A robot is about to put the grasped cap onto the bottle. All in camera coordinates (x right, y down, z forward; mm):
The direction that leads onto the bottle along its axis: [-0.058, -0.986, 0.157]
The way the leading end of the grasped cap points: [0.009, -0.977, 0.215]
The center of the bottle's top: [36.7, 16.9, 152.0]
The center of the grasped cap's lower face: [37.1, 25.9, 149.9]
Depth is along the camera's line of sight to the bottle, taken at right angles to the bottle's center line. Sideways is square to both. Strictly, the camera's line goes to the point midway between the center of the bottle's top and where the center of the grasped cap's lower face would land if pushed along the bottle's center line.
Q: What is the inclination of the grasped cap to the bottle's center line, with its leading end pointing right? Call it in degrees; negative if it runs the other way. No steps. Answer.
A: 3

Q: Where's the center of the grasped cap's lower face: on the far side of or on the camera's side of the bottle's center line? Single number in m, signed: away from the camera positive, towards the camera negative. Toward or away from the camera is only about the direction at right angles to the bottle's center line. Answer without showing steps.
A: -0.0007

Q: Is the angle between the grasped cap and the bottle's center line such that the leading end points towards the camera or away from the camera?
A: Away
